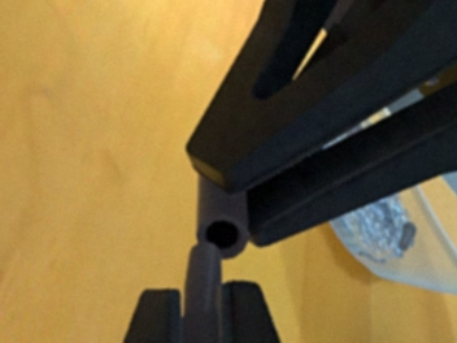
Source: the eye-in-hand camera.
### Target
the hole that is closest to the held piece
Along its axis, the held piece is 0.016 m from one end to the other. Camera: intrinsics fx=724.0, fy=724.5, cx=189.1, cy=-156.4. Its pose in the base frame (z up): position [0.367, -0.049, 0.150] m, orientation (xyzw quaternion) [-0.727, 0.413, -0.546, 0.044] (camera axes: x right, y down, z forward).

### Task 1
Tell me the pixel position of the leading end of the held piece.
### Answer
[205, 255]
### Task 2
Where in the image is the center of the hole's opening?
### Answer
[222, 237]
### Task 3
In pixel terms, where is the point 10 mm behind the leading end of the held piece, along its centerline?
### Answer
[201, 316]
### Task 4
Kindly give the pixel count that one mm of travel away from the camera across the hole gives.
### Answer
5.4
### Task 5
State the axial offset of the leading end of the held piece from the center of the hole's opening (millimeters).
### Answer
14.5
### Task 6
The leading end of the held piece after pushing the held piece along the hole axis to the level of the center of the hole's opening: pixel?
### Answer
[207, 187]
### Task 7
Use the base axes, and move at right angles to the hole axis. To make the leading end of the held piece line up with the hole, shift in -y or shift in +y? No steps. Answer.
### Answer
-y
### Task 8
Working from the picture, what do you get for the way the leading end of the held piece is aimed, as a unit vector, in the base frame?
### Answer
[0.93, -0.29, -0.24]
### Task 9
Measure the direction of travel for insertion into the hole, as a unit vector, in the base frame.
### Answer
[0.92, -0.29, -0.25]
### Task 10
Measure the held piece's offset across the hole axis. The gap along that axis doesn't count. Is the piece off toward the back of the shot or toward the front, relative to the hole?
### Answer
Toward the front
